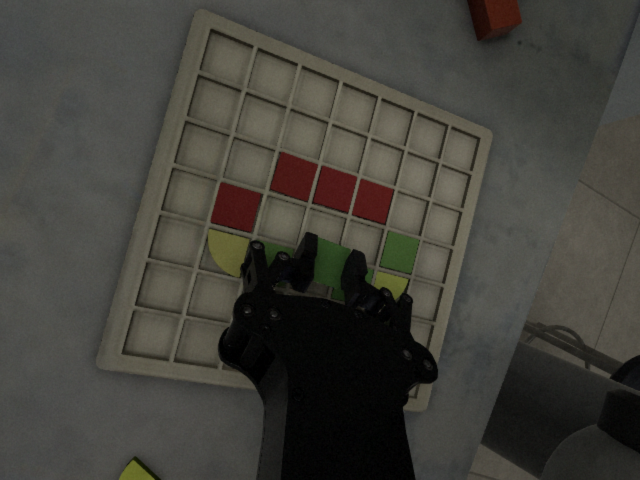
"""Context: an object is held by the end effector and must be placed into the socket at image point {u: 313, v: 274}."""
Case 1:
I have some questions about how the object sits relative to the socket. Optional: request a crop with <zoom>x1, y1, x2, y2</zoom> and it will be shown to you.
<zoom>260, 180, 400, 320</zoom>
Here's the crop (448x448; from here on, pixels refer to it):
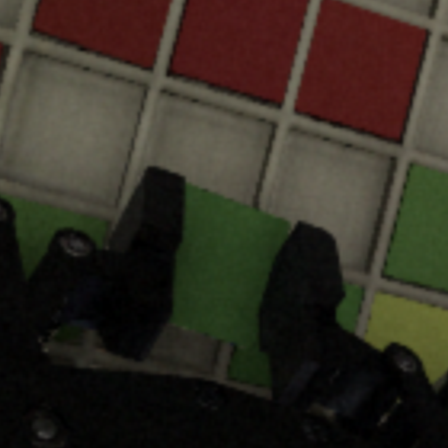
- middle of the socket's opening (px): [170, 302]
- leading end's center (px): [206, 264]
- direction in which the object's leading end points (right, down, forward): [-0.28, 0.09, 0.96]
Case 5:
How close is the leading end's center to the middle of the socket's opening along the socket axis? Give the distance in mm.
Unclear from this far: roughly 1 to 23 mm. A closer look would help.
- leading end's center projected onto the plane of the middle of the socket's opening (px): [181, 254]
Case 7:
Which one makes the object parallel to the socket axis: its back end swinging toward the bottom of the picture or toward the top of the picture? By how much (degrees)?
down, 7°
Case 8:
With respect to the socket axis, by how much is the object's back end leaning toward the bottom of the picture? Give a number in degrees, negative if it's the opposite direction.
-7
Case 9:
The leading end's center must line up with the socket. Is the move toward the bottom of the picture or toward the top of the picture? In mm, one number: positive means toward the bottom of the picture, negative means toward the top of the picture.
10.1
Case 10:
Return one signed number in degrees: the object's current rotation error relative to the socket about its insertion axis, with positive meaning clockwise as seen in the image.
5
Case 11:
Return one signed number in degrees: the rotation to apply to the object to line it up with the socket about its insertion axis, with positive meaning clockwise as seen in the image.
-5
